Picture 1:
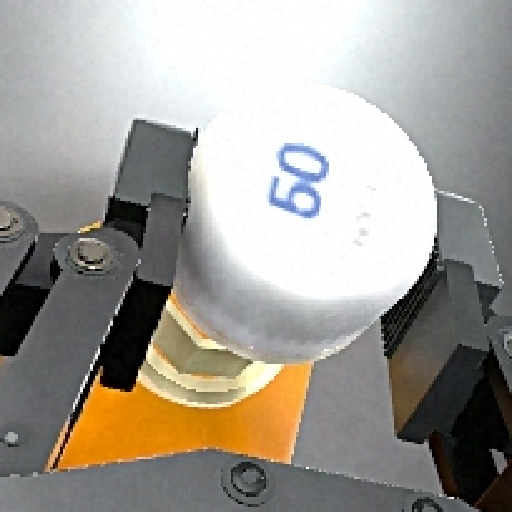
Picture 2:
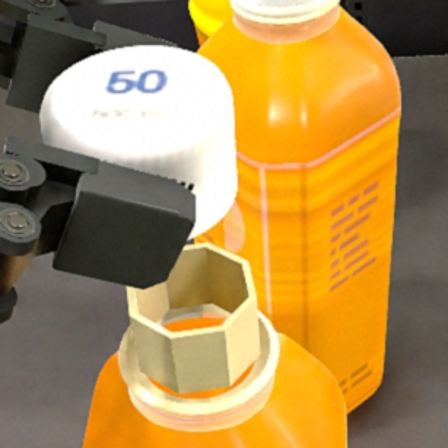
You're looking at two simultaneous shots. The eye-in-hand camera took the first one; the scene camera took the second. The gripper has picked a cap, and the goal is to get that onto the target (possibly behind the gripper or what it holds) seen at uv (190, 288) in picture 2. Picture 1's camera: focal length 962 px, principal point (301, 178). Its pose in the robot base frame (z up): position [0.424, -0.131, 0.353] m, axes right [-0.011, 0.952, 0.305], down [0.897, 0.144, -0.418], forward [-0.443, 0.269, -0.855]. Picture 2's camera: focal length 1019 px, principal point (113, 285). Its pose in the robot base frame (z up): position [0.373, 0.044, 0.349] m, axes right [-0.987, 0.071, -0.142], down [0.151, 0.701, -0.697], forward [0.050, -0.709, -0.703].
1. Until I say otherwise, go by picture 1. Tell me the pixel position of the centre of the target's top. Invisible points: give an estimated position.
(234, 277)

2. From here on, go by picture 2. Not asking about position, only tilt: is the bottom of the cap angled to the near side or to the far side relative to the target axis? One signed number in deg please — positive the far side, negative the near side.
-1

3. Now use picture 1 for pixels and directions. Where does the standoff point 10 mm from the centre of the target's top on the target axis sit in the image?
(250, 256)

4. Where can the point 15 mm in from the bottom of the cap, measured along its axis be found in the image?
(308, 207)

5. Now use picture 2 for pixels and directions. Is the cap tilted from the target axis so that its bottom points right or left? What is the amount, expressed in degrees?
1° left

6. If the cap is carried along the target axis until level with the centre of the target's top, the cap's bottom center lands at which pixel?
(162, 291)

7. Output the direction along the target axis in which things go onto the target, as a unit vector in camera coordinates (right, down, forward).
[0.14, 0.70, 0.70]

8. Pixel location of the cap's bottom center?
(146, 189)

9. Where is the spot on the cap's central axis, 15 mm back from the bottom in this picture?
(137, 120)

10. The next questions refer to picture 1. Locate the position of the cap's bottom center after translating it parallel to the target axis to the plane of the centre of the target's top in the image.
(230, 309)

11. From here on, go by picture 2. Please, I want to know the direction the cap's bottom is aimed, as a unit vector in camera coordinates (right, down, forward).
[0.12, 0.71, 0.70]

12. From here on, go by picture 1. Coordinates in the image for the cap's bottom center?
(276, 252)

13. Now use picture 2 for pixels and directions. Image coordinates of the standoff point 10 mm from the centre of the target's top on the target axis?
(185, 251)

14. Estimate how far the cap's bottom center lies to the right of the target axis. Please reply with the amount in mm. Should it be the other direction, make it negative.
-5.5

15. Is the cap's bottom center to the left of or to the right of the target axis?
Left
